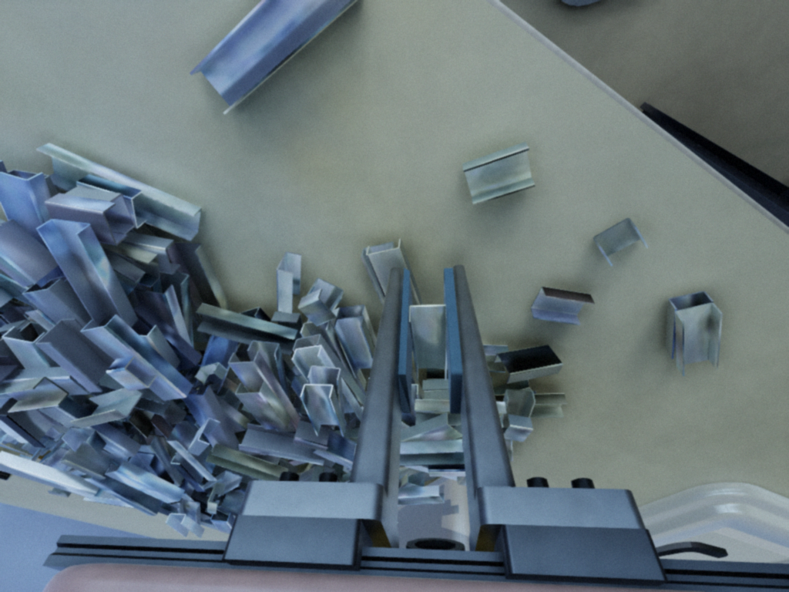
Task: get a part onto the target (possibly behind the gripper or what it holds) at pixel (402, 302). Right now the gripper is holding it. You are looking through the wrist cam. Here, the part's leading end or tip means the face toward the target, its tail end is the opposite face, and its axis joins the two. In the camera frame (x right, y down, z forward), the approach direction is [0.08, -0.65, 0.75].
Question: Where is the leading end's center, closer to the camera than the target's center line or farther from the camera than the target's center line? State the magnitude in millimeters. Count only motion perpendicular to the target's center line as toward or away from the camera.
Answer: farther, 8.7 mm

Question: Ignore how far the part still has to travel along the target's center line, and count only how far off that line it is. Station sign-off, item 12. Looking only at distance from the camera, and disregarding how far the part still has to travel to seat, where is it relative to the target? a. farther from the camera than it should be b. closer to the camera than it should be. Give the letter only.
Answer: a

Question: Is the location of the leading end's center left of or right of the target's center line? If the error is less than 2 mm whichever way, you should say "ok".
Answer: right

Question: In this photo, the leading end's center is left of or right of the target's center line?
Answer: right

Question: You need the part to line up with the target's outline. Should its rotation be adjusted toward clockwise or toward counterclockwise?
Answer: It should be adjusted toward counterclockwise.

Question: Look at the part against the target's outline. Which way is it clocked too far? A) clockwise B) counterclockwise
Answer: A
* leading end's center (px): [429, 340]
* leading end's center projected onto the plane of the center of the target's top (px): [430, 320]
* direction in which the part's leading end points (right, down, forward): [0.03, -0.83, 0.56]

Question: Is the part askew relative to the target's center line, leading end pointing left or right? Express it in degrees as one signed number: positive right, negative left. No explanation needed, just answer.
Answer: -3

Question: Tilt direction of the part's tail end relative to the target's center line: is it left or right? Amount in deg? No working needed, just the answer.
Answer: right, 3°

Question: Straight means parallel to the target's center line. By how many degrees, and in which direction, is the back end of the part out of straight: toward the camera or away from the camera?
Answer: 15°, away from the camera

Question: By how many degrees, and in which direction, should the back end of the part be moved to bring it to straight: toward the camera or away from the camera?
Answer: 15°, toward the camera
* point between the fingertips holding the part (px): [428, 290]
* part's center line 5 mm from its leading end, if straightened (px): [429, 350]
